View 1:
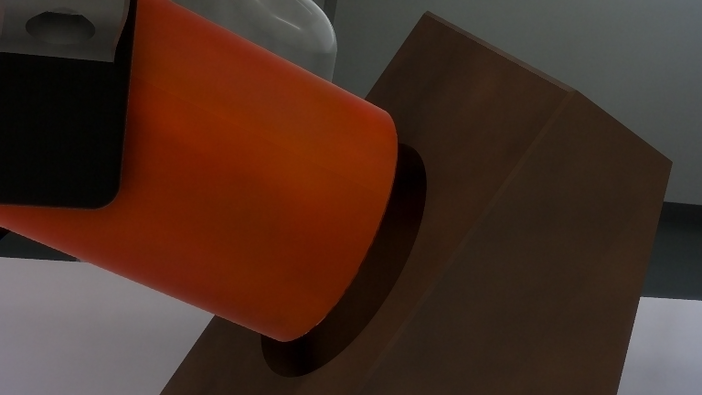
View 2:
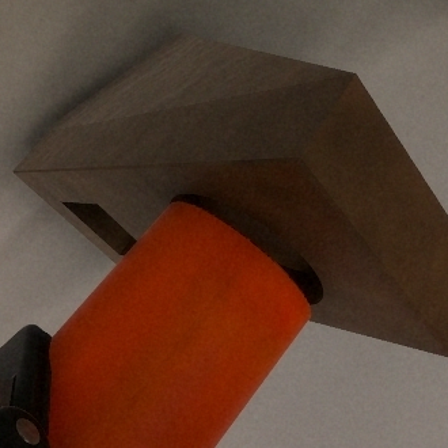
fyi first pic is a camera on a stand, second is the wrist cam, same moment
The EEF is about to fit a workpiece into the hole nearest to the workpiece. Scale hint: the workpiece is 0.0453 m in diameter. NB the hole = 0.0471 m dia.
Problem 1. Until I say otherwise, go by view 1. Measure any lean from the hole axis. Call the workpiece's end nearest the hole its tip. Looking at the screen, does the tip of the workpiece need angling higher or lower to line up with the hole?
Lower
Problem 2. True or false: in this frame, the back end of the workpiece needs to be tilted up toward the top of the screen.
True
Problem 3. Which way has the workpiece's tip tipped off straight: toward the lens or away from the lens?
Toward the lens, by 3°.
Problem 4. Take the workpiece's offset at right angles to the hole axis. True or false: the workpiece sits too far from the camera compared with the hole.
True
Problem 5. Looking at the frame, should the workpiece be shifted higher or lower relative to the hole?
Lower
